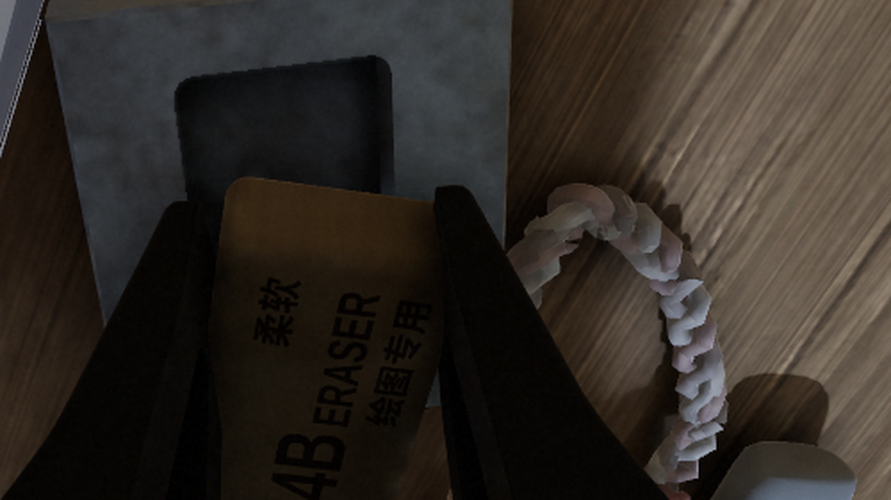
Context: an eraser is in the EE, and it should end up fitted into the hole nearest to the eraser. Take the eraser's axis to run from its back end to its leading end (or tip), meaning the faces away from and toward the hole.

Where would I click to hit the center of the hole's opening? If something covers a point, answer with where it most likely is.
[294, 220]

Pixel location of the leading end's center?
[315, 321]

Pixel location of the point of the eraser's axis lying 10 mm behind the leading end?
[315, 378]

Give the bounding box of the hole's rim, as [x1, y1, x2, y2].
[170, 53, 398, 366]

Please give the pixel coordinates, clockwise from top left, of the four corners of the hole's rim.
[170, 79], [391, 53], [398, 339], [210, 366]

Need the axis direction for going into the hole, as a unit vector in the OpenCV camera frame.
[-0.15, -0.47, 0.87]

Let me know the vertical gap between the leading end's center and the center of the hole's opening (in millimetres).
12

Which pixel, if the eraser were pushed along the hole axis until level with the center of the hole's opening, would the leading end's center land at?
[299, 274]

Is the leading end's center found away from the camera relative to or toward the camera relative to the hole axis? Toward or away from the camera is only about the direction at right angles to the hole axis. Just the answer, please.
Away

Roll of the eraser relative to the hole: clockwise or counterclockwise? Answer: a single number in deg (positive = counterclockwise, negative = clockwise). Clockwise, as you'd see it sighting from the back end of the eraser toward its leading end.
-12

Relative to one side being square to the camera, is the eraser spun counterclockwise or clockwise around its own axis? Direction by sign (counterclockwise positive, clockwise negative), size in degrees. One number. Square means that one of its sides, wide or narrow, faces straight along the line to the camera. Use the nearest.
-9

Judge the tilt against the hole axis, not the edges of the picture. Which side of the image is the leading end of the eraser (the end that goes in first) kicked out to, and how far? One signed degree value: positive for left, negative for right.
-12°

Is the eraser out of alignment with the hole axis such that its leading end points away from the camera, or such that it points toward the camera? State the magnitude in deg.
5° toward
